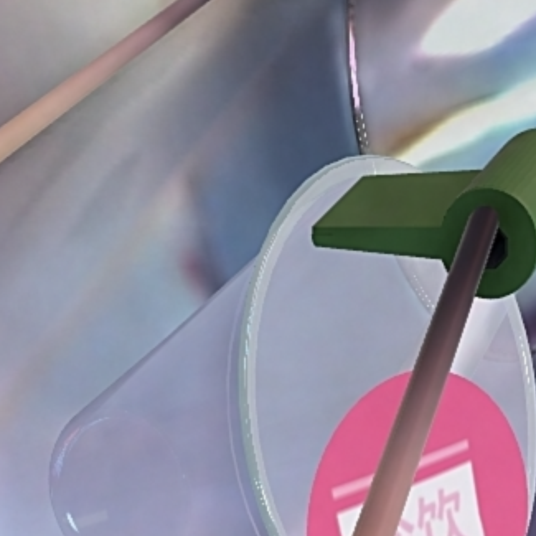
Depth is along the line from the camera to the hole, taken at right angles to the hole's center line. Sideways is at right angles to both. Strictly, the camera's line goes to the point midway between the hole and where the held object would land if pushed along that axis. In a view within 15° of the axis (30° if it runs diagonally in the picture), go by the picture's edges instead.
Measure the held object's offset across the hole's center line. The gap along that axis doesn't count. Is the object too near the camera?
Yes
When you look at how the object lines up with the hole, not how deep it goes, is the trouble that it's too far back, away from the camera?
No
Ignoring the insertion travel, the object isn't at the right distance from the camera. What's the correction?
Move it farther from the camera.
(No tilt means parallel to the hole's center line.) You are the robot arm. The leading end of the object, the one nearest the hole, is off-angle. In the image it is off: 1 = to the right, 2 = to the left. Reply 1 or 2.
2
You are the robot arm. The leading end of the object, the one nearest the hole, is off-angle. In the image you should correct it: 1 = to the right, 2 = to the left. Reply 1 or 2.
1
